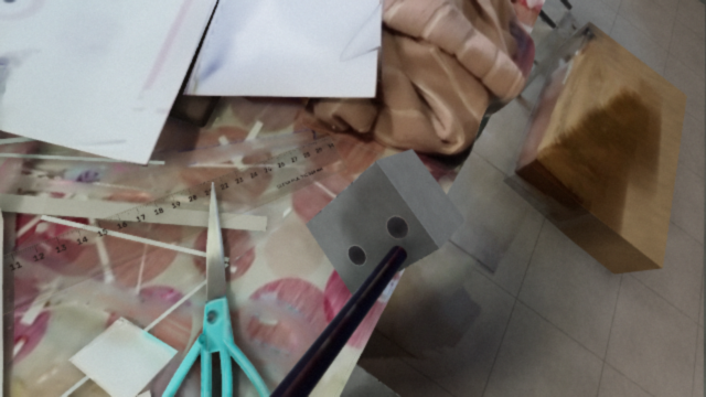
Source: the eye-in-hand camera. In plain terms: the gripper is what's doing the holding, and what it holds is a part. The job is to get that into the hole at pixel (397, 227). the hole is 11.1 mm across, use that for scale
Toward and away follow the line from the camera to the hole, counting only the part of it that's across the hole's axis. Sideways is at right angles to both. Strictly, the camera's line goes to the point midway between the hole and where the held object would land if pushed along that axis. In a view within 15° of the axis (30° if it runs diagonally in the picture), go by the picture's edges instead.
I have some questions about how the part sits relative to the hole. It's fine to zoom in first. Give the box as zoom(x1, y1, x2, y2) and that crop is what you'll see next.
zoom(340, 190, 460, 310)
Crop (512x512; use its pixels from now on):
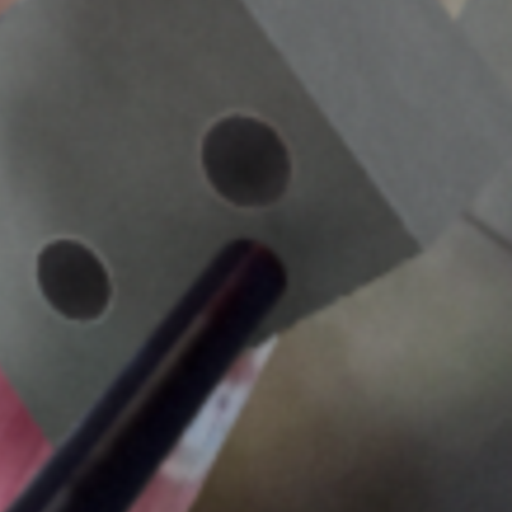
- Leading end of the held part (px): (252, 271)
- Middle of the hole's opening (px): (245, 162)
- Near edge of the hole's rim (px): (278, 134)
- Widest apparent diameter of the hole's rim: 101 px
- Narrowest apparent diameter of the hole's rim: 83 px
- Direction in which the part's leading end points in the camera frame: [0.48, -0.35, 0.80]

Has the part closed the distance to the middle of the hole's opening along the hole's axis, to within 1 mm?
No
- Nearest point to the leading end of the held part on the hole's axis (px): (226, 176)
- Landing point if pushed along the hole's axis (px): (270, 254)
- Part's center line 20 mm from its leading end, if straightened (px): (163, 348)

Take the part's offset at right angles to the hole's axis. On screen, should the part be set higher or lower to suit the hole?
higher

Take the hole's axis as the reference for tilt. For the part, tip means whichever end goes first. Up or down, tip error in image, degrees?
Up 7°

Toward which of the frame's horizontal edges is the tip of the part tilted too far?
Toward the top edge
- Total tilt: 7°
